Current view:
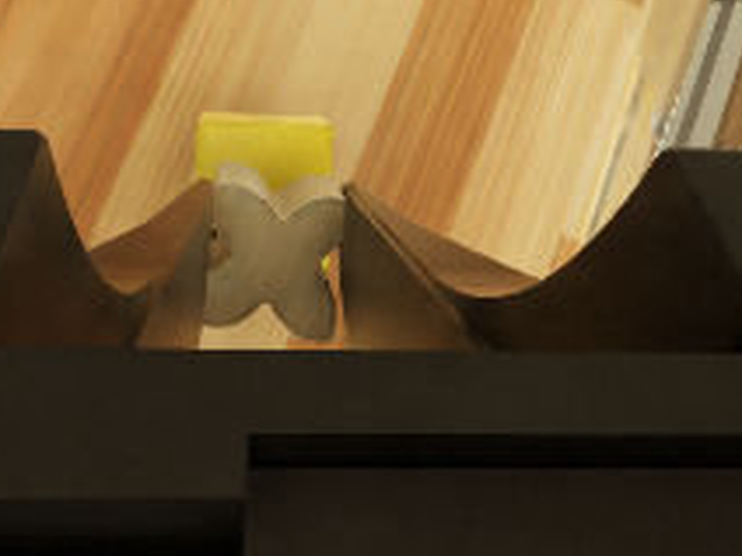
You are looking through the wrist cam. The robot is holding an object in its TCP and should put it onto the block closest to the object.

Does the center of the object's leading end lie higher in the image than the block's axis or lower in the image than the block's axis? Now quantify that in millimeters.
Lower, 6 mm
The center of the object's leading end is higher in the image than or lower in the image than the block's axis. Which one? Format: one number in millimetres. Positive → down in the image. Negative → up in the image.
6
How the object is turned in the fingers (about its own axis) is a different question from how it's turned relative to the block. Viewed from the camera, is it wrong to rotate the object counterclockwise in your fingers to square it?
No
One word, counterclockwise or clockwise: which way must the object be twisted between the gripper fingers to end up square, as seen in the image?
counterclockwise
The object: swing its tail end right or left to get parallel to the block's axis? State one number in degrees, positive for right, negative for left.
1
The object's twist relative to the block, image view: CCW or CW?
CW
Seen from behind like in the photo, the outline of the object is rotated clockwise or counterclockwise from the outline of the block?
clockwise
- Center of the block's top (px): [263, 196]
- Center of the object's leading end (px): [268, 229]
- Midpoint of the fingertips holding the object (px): [270, 198]
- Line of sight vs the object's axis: 12 degrees
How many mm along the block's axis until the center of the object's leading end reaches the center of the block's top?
Unclear from nearly end-on: roughly 0 to 18 mm. A side view would help.
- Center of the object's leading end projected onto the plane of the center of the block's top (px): [268, 226]
